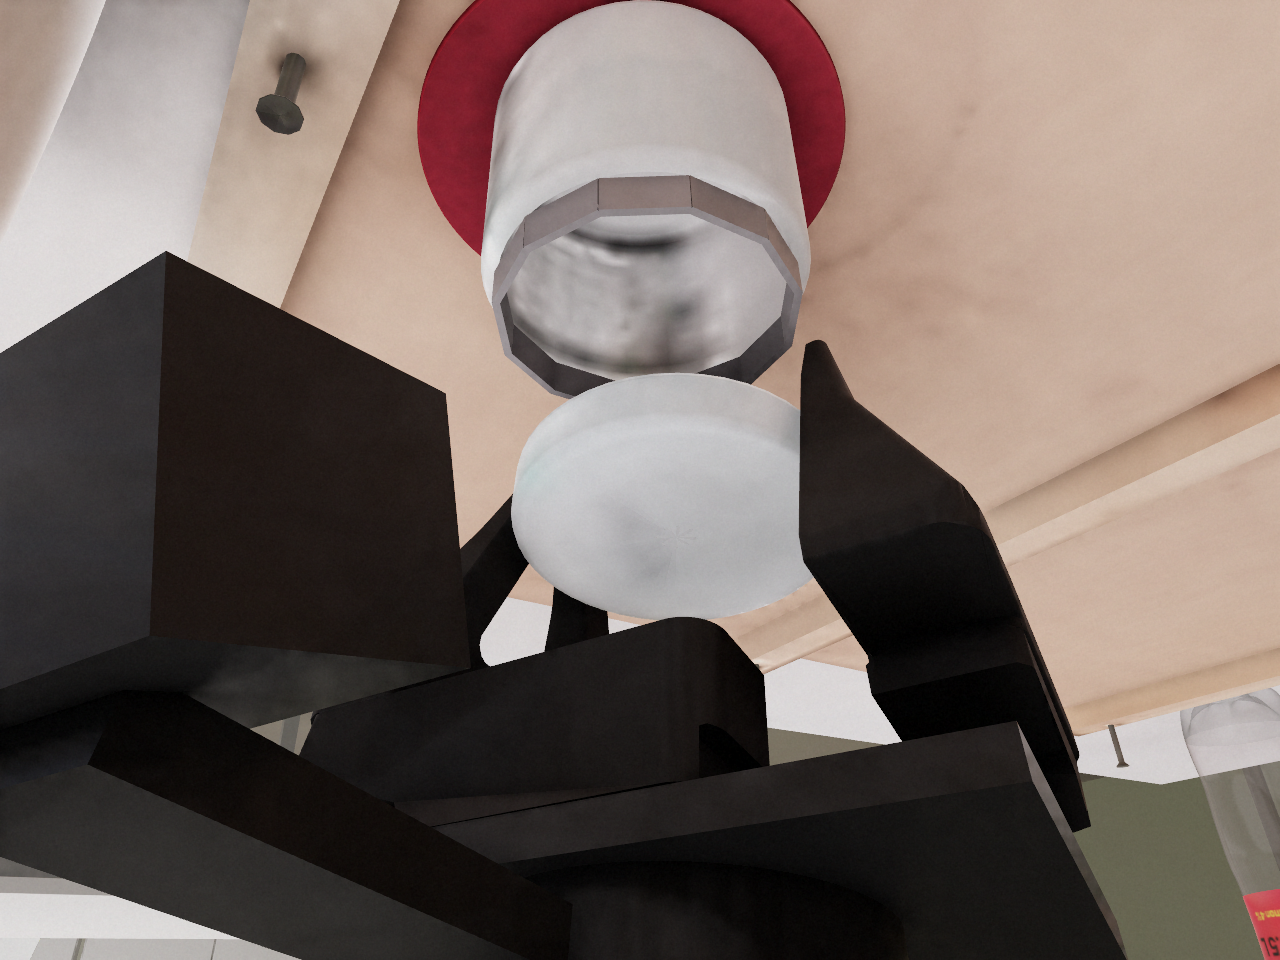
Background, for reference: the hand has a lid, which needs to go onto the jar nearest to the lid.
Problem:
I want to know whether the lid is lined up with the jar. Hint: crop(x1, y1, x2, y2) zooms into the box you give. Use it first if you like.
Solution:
crop(210, 60, 870, 720)
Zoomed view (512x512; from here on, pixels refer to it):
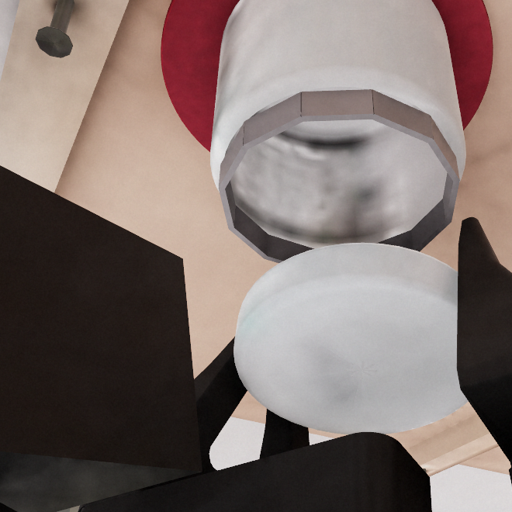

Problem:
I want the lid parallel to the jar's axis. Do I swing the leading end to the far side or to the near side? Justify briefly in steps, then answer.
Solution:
Leading end at (361, 334)
10 mm back along its center line: (361, 367)
If it were straight, that would be at (363, 371)
The difference has a component of 3.4 px to the near side
At about 1.92 px/mm, that's 3.4 / 1.92 = 1.8 mm
Its back end leans asin(1.8 / 10) = 10° that way, so its leading end points to the far side
So: near side

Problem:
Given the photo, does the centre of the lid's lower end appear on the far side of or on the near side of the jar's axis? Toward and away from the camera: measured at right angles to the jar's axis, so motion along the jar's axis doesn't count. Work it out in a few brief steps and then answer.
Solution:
Leading end at (361, 334), jar at (339, 205)
Gap along the axis ≈ 19.2 mm
Pushed straight on, it lands at (358, 270)
Its miss has a component of 66.3 px to the far side
Scale that way ≈ 2.54 px/mm
Offset = 66.3 / 2.54 = 26.1 mm
So: far side

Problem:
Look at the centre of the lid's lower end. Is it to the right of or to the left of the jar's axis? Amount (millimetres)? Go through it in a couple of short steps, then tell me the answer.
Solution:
Leading end at (361, 334), jar at (339, 205)
Gap along the axis ≈ 19.2 mm
Pushed straight on, it lands at (358, 270)
Its miss has a component of 16.2 px right
Scale that way ≈ 4.1 px/mm
Offset = 16.2 / 4.1 = 4.0 mm
So: right, 4.0 mm

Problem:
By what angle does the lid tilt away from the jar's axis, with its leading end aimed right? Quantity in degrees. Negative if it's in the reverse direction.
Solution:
3

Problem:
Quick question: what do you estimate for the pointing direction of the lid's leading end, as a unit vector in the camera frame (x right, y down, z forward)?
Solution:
[0.03, -0.76, 0.65]
